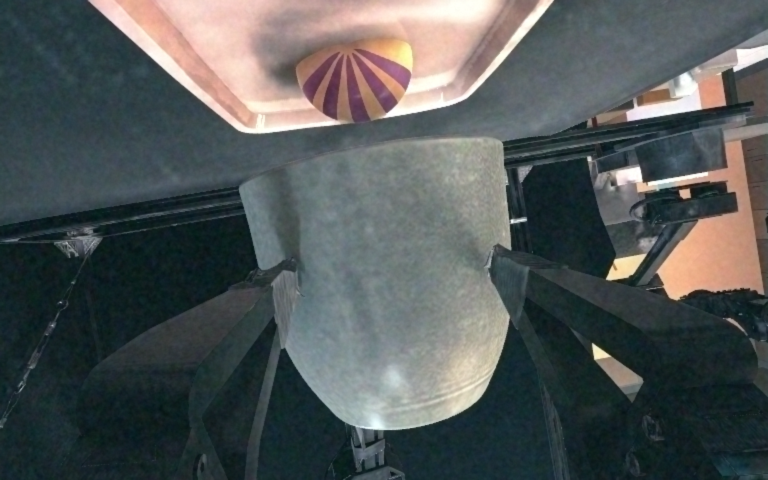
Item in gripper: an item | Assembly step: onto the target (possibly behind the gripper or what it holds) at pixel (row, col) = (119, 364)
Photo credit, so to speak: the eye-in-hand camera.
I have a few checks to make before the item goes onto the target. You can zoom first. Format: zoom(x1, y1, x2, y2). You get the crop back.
zoom(130, 0, 530, 400)
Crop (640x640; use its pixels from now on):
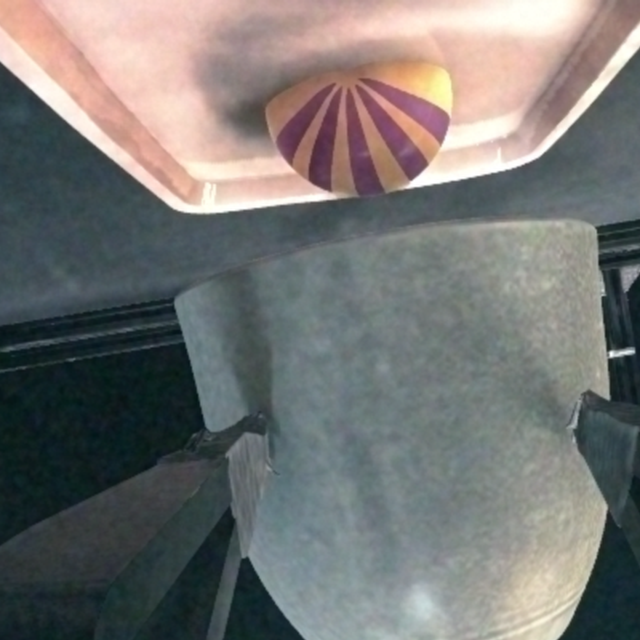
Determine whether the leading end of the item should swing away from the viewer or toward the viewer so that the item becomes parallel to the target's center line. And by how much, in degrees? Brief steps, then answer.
If it were straight, the item would be seen about 81° from end-on
It's seen about 81° from end-on
Its rear end leans 81 - 81 = 0°
Answer: 0°
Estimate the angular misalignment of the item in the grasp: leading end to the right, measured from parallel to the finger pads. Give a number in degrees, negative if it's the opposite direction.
-7
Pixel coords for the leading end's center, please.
(388, 269)
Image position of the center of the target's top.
(374, 191)
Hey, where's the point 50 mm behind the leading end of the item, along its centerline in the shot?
(415, 431)
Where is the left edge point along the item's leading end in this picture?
(186, 303)
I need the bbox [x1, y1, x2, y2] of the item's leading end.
[175, 211, 594, 307]
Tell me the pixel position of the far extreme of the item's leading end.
(392, 293)
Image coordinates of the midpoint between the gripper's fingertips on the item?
(422, 419)
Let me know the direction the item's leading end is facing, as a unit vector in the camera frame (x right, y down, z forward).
[-0.16, -0.99, -0.02]
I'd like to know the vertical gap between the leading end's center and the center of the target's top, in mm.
24.5 mm
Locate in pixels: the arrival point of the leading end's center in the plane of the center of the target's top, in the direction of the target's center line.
(374, 189)
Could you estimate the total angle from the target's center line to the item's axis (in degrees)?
0°
